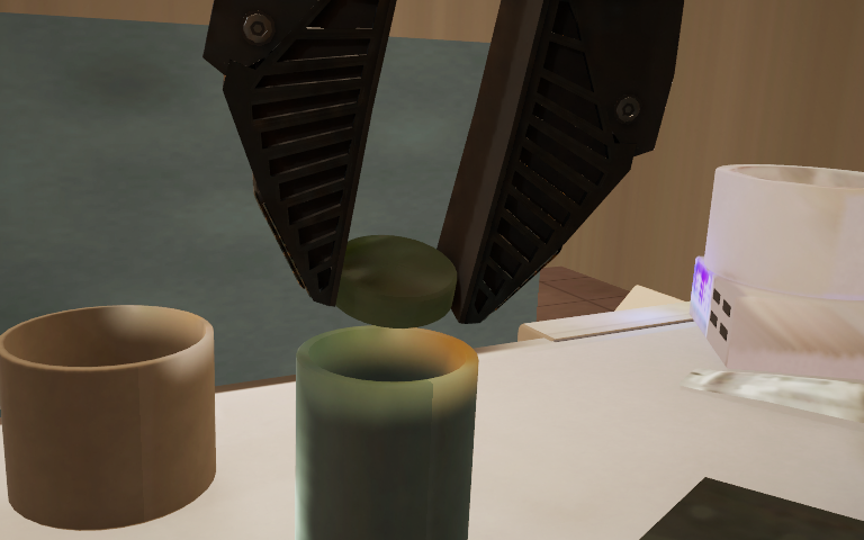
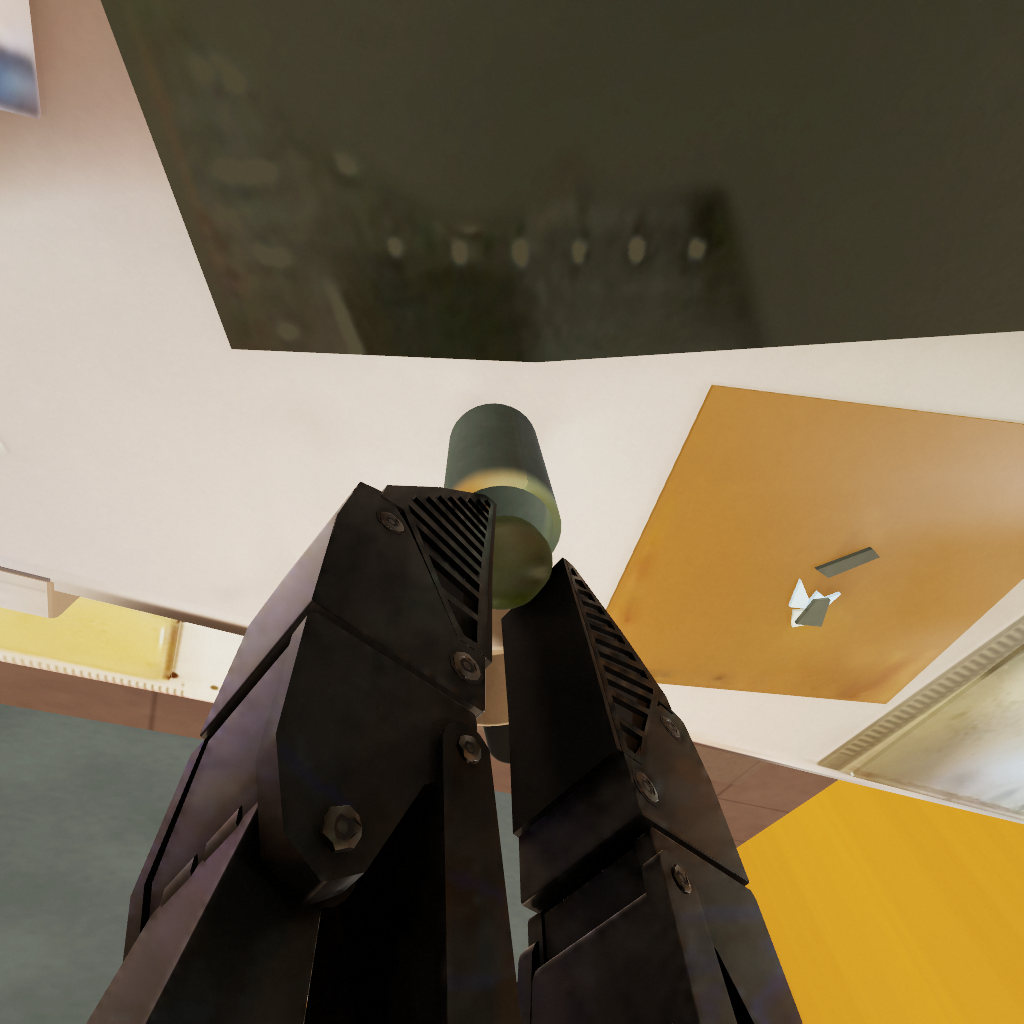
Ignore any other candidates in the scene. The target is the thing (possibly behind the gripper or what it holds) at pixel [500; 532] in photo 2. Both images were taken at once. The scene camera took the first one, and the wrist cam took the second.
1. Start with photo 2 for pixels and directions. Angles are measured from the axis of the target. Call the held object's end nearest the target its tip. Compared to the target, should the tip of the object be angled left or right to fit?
Right.
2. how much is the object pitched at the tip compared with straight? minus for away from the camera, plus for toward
-14°
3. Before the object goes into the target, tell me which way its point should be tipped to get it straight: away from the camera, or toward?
Toward
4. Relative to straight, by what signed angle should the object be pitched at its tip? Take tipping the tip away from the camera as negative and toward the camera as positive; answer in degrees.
+14°
